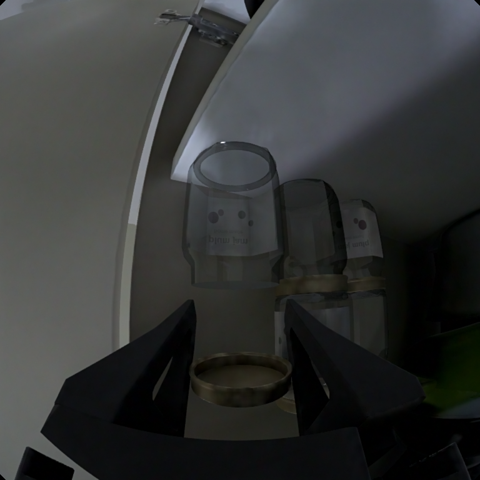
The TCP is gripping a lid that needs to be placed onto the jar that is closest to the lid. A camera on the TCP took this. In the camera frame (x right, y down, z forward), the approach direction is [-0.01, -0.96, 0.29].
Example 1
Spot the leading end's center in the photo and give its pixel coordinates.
(240, 366)
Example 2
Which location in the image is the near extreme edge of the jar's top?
(234, 280)
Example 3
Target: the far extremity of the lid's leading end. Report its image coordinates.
(240, 351)
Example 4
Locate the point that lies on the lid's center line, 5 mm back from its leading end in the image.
(240, 375)
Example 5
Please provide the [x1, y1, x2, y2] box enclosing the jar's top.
[191, 281, 279, 289]
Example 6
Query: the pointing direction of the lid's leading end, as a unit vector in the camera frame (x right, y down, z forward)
[-0.01, -0.98, 0.18]
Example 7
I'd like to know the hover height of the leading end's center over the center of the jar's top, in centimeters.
3.8
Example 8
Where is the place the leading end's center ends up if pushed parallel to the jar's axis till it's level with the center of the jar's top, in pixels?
(240, 286)
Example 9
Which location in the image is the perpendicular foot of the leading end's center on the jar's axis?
(236, 366)
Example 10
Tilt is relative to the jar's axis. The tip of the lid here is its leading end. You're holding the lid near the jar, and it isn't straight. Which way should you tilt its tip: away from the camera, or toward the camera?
away
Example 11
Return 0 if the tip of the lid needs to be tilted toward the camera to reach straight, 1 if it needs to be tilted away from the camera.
1
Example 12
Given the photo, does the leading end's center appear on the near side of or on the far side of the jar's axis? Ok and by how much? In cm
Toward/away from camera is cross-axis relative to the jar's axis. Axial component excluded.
Hard to tell from this view: probably between 0.4 cm to the near side and 1.6 cm to the far side. I'd look again from closer, or from another side.
